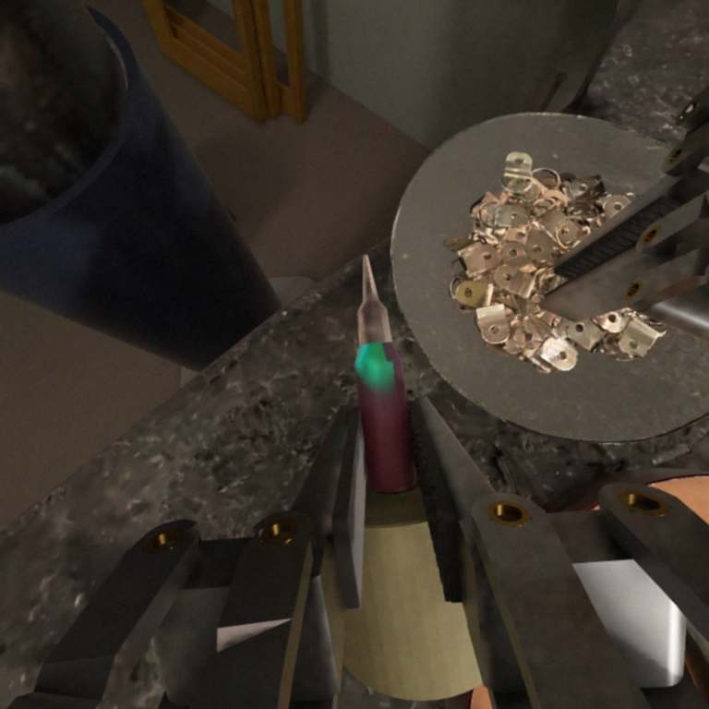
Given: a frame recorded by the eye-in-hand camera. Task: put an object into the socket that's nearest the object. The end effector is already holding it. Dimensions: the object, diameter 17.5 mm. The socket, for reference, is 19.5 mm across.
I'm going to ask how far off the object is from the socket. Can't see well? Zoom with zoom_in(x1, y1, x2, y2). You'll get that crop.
zoom_in(230, 330, 490, 590)
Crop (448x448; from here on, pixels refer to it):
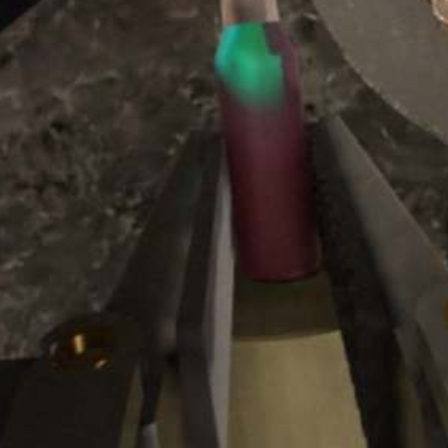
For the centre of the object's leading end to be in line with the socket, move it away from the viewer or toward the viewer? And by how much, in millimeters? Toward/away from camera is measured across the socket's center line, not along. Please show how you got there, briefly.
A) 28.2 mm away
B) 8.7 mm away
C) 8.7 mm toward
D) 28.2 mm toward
Leading end at (280, 266), socket at (288, 265)
Gap along the axis ≈ 3.2 mm
Pushed straight in, it lands at (282, 281)
Its miss has a component of 14.8 px toward the viewer
Scale that way ≈ 1.7 px/mm
Offset = 14.8 / 1.7 = 8.7 mm
Answer: B
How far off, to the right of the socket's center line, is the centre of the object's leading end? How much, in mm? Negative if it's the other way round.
-1.9
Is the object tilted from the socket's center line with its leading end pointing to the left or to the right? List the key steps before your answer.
Leading end at (280, 266)
50 mm back along its center line: (251, 29)
If it were straight, that would be at (239, 31)
The difference has a component of 12.9 px to the right
At about 4.71 px/mm, that's 12.9 / 4.71 = 2.7 mm
Its back end leans asin(2.7 / 50) = 3° that way, so its leading end points to the left
Answer: left
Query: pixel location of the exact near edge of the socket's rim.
(291, 282)
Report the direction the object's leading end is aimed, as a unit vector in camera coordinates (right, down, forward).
[0.12, 0.99, -0.04]
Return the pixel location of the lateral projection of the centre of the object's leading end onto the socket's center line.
(286, 251)
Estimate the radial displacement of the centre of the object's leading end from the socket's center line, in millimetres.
8.9
